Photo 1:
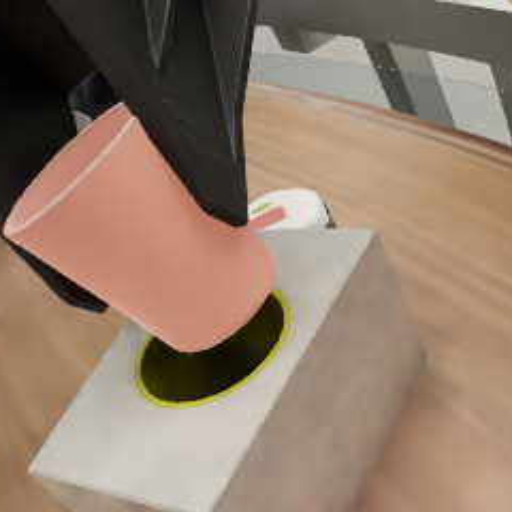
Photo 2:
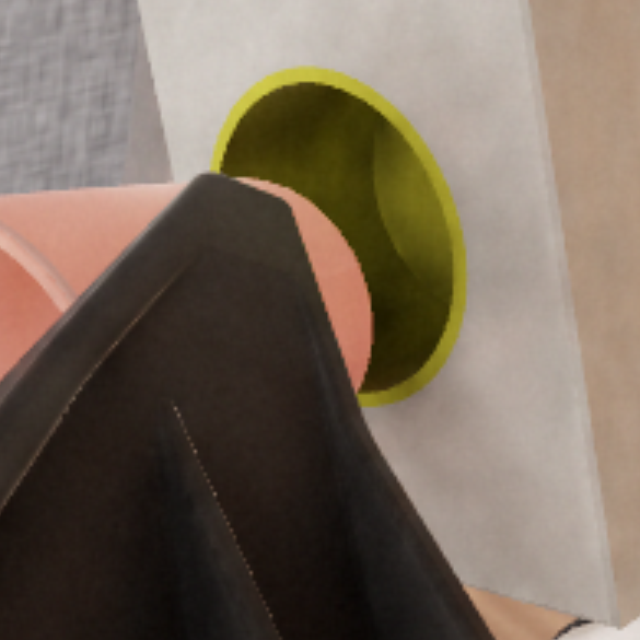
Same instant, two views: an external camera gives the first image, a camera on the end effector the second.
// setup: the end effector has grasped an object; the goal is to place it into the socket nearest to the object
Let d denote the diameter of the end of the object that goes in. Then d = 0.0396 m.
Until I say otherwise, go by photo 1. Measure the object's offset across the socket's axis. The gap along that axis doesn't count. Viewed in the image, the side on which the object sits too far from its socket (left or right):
Right

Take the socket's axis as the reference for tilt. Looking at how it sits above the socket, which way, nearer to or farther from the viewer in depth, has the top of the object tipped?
Away from the viewer

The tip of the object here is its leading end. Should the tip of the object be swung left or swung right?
It should be swung left.

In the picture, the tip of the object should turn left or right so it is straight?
left

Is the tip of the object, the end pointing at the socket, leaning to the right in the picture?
Yes
